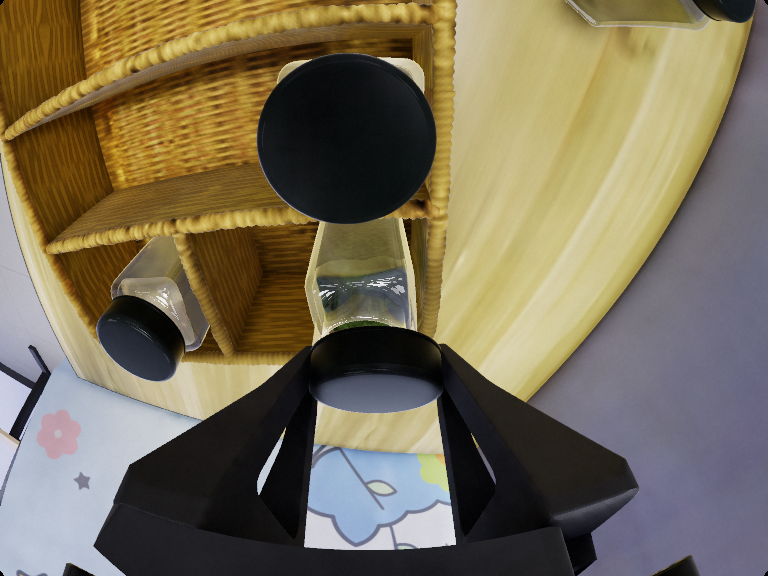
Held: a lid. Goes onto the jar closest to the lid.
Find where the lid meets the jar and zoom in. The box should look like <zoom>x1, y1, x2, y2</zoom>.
<zoom>240, 200, 460, 420</zoom>
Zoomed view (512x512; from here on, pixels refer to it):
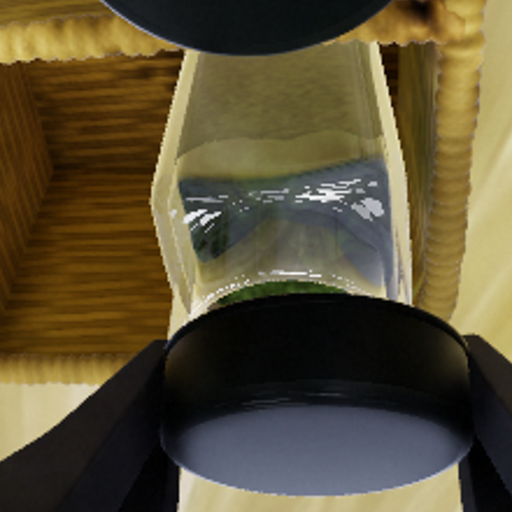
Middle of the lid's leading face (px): (316, 368)
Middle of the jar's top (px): (289, 360)
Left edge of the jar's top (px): (166, 359)
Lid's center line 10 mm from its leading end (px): (317, 434)
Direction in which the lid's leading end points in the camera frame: [-0.02, -0.79, 0.61]
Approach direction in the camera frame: [-0.04, -0.62, 0.79]
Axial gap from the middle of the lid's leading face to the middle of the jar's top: 5.9 mm
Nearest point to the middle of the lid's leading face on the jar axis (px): (289, 390)
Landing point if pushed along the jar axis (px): (315, 338)
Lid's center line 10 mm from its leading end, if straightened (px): (318, 425)
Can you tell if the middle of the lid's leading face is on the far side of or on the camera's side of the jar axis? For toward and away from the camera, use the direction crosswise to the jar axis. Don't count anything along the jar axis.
Camera's side
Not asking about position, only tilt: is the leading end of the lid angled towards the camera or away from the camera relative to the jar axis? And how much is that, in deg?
Towards, 15°
